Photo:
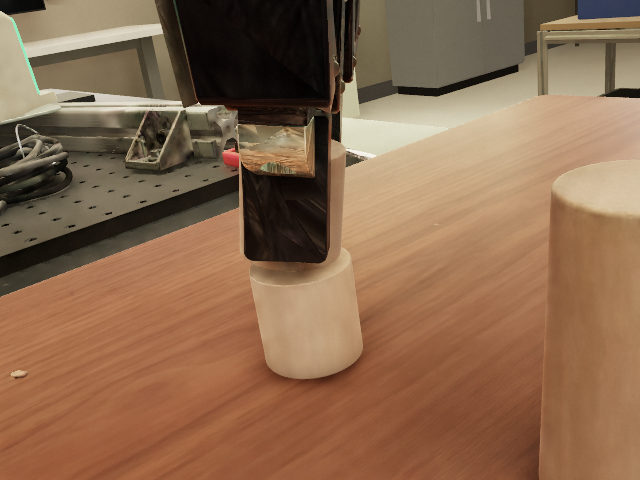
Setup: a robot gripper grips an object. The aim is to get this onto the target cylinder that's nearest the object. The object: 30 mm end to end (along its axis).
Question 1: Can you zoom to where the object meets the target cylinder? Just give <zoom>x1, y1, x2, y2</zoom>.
<zoom>190, 180, 380, 370</zoom>
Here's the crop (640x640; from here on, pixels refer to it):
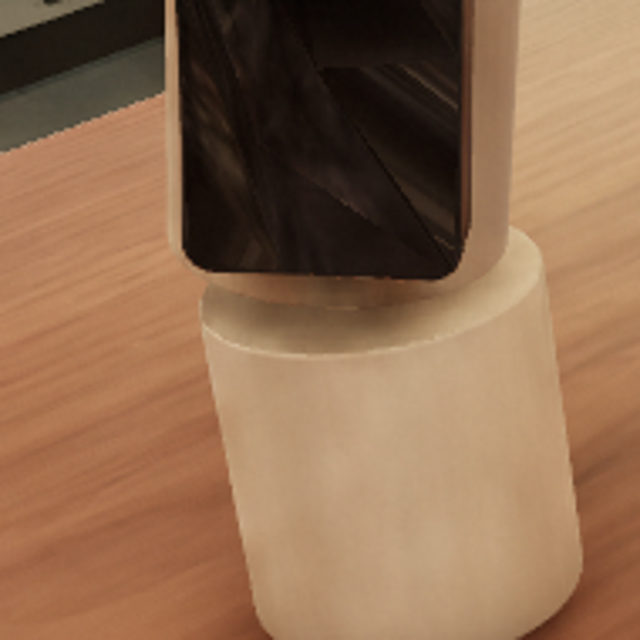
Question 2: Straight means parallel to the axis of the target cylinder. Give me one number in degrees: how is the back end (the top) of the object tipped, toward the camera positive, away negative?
+2°
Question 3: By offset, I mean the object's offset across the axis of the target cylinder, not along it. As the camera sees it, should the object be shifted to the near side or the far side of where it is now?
the near side
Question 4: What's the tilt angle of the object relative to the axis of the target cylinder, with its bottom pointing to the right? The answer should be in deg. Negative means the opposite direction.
-9
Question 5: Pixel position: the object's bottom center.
[338, 235]
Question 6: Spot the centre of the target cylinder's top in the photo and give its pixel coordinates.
[369, 277]
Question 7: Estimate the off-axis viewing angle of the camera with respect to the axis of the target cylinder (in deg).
67 degrees
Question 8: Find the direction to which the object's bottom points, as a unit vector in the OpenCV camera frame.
[-0.03, 0.92, 0.39]
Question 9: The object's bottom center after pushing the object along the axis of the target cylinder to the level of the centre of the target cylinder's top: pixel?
[343, 266]
